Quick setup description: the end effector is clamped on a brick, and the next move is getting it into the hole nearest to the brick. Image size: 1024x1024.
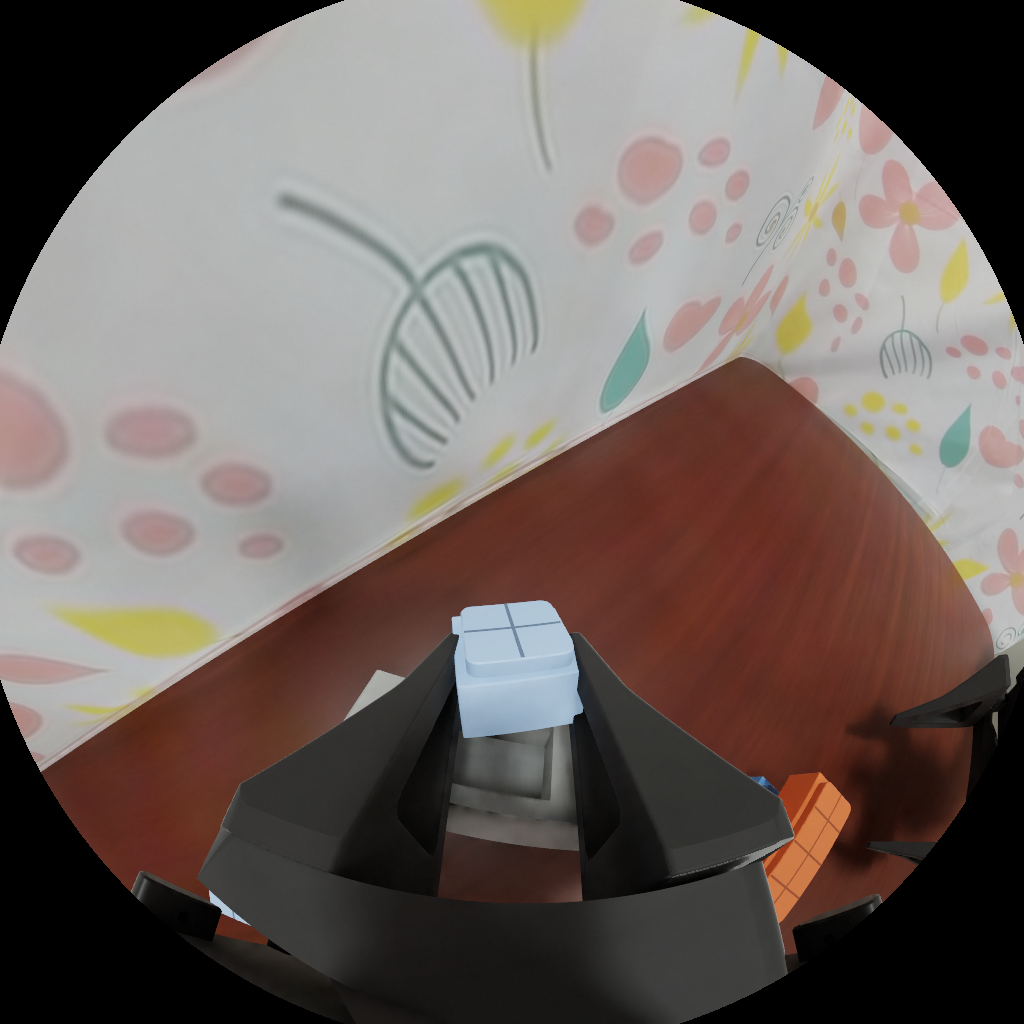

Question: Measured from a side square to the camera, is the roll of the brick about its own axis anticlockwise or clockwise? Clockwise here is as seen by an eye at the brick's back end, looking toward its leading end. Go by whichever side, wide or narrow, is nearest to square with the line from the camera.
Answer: anticlockwise
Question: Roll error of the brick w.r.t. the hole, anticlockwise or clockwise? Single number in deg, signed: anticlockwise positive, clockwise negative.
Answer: 17
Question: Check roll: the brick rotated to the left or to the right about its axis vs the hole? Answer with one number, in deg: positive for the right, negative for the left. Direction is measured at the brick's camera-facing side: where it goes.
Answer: 17
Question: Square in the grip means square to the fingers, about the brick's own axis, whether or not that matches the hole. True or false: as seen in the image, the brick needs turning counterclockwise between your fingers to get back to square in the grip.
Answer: False
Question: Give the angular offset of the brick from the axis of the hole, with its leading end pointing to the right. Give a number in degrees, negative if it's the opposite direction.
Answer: 10
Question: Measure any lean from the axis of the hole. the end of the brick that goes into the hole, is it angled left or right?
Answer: right
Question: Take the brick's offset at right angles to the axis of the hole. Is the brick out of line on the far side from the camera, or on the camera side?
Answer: On the far side from the camera, 7 mm.
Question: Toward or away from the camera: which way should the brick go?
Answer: Toward the camera
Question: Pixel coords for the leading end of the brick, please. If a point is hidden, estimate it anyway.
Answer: [513, 692]
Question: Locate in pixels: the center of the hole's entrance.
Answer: [501, 750]
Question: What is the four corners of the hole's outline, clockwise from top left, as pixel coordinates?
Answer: [461, 705], [553, 723], [550, 800], [437, 779]
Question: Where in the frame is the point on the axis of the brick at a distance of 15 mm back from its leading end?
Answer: [513, 654]
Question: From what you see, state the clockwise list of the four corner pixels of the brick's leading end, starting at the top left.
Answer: [456, 665], [551, 654], [581, 721], [463, 738]
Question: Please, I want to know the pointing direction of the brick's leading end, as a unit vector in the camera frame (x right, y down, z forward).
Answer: [0.01, 0.96, 0.28]
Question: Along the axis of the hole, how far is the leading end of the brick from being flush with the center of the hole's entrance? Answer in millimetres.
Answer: 21 mm
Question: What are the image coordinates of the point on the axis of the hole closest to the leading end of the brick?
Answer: [512, 709]
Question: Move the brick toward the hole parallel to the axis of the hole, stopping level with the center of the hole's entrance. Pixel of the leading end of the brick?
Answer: [502, 735]
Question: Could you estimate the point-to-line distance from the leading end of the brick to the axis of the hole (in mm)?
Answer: 7
